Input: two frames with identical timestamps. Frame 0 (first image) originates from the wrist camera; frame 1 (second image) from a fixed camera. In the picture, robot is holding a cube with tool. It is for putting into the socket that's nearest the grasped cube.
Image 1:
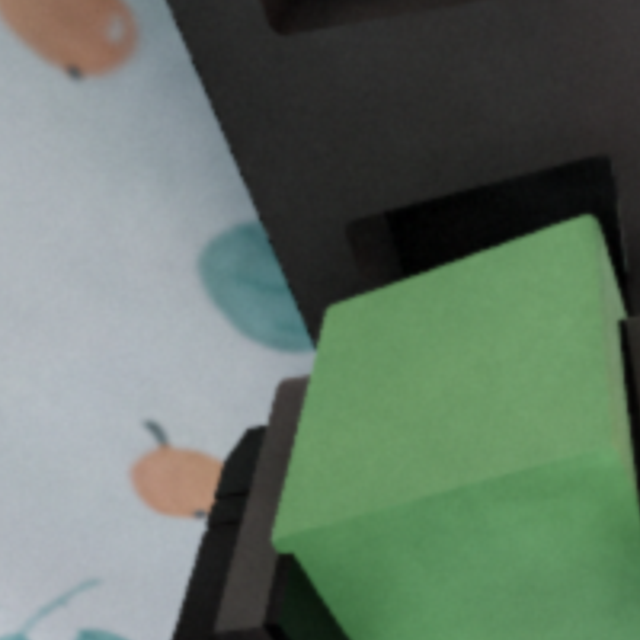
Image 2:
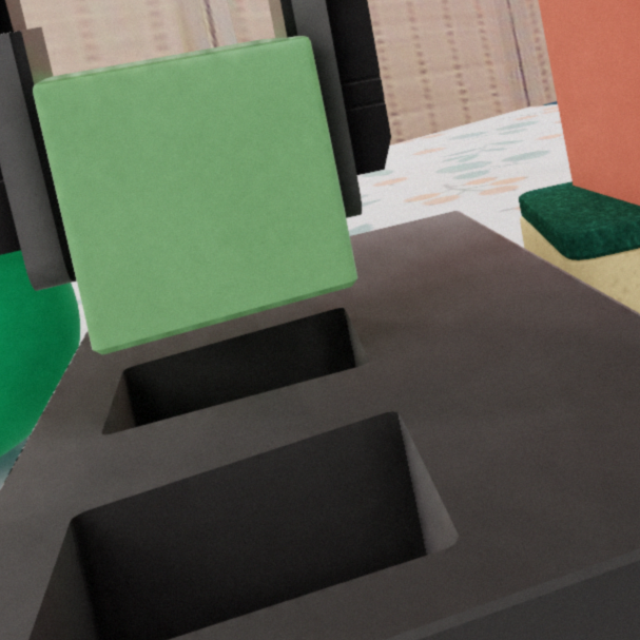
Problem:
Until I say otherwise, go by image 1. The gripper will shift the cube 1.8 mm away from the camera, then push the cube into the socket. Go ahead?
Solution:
No. That move goes the wrong way. Swing the cube's back end 2° toward the camera, pivoting on its leading end. Turn it 6° clockwise, as seen from its back end. Move the cube 1.8 mm toward the camera. Then slide it straight in.

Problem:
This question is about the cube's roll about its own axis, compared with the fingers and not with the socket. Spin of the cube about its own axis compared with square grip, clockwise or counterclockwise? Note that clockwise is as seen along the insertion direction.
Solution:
counterclockwise

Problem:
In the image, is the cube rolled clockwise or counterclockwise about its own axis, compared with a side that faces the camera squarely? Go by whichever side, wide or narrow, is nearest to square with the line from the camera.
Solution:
counterclockwise
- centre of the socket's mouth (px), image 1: (500, 293)
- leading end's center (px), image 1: (496, 355)
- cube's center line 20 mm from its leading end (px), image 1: (495, 463)
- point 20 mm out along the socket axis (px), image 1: (497, 381)
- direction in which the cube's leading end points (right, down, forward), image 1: [-0.02, -0.66, 0.75]
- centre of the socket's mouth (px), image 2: (239, 363)
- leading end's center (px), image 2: (219, 292)
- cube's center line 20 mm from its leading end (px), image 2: (194, 170)
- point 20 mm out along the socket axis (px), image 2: (213, 243)
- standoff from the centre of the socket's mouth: 12.4 mm
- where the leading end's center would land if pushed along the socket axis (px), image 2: (235, 366)
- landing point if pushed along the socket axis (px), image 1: (498, 303)

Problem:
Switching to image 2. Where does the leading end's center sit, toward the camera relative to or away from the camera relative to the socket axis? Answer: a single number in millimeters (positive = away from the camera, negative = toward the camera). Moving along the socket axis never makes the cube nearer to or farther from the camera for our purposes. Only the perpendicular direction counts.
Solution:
-1.6

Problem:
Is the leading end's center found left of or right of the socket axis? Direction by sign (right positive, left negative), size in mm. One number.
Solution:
-0.7
